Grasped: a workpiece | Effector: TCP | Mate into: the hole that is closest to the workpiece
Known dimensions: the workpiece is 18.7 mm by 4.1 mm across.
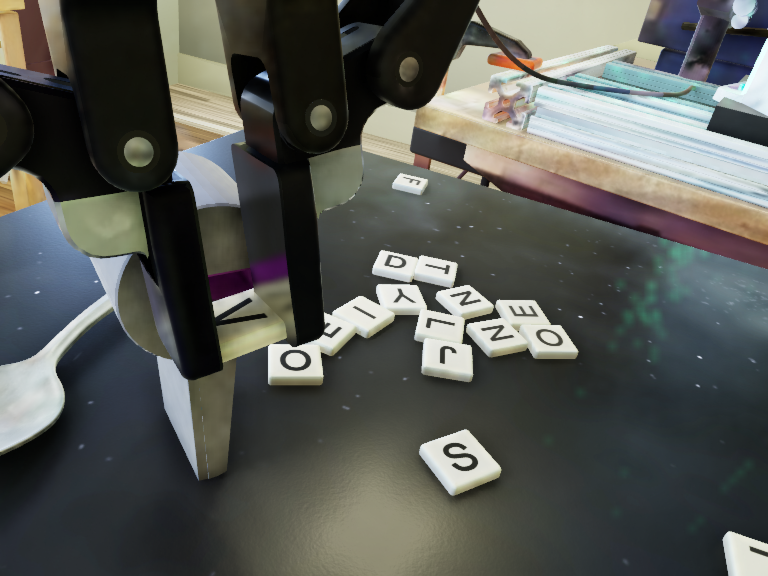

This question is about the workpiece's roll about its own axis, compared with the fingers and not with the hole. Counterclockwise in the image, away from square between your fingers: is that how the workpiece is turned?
Yes
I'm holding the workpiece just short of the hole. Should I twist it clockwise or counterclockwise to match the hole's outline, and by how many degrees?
Clockwise, 9 degrees.
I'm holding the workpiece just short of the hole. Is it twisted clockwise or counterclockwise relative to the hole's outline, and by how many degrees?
Counterclockwise, 9 degrees.
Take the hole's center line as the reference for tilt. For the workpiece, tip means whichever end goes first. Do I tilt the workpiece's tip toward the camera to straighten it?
Yes.
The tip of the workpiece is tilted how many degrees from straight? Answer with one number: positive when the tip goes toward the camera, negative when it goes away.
-8°
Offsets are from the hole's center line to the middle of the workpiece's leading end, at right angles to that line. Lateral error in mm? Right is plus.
-0.7 mm
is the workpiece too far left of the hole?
yes
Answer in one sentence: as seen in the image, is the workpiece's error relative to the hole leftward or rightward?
Its error is leftward.
